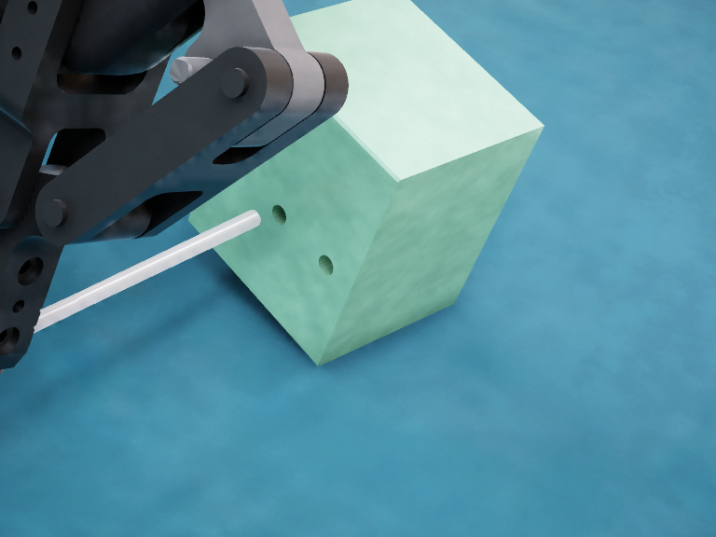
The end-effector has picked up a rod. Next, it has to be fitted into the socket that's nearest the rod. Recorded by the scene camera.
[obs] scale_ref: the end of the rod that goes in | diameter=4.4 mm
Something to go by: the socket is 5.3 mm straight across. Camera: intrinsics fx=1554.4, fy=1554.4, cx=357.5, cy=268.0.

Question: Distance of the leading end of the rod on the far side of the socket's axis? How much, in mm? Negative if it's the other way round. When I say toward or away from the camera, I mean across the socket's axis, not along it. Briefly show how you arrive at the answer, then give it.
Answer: Leading end at (255, 217), socket at (279, 214)
Gap along the axis ≈ 6.8 mm
Pushed straight in, it lands at (276, 209)
Its miss has a component of 1.0 px to the far side
Scale that way ≈ 2.36 px/mm
Offset = 1.0 / 2.36 = 0.4 mm
Answer: 0.4

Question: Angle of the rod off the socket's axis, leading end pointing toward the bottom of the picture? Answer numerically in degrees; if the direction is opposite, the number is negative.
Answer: -4

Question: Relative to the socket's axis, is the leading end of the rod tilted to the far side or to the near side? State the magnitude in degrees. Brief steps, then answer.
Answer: Leading end at (255, 217)
50 mm back along its center line: (105, 288)
If it were straight, that would be at (90, 278)
The difference has a component of 9.4 px to the near side
At about 2.18 px/mm, that's 9.4 / 2.18 = 4.3 mm
Its tail end leans asin(4.3 / 50) = 5° that way, so its leading end points to the far side
Answer: Far side, 5°

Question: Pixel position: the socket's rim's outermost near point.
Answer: (285, 212)

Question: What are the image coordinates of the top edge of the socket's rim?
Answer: (275, 204)

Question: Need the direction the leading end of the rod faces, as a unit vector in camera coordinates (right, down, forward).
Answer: [0.64, -0.35, 0.68]
